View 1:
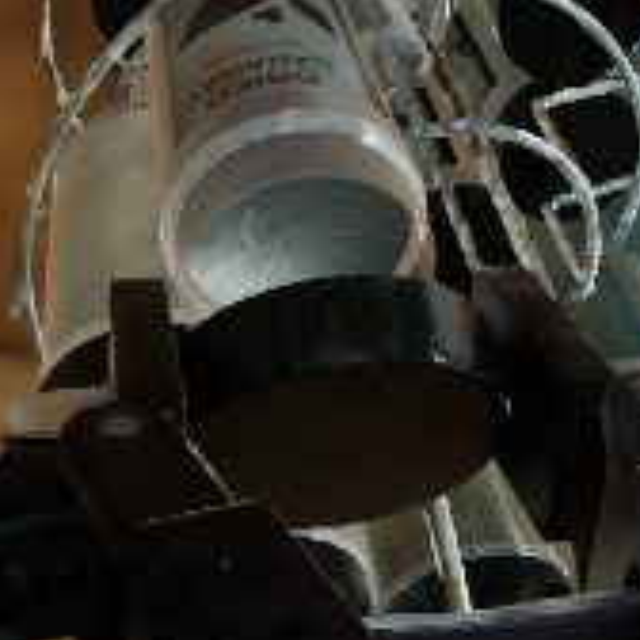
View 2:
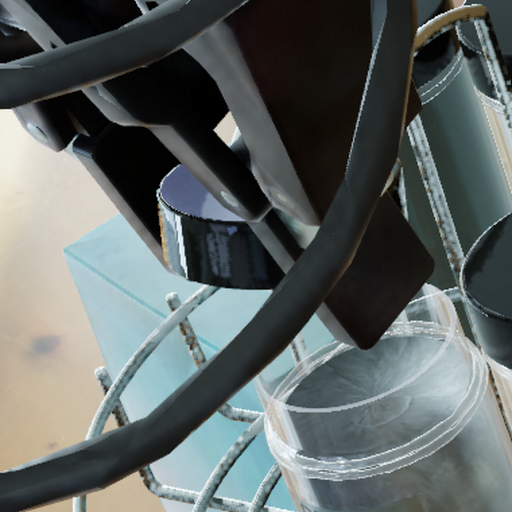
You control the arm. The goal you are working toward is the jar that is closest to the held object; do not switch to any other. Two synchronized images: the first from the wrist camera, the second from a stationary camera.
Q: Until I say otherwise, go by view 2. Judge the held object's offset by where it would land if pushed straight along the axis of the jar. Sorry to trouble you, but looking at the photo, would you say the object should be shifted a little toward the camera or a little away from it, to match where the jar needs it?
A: away
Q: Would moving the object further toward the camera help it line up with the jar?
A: No
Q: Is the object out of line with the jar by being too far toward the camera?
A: Yes
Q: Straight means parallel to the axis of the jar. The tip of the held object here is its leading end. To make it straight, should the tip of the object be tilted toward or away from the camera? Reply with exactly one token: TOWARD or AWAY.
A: AWAY
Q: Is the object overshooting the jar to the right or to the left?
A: left
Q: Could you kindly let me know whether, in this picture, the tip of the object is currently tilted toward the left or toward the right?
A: The tip is tilted toward the left.
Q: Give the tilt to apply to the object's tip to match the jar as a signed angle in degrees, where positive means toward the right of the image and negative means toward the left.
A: +13.3°
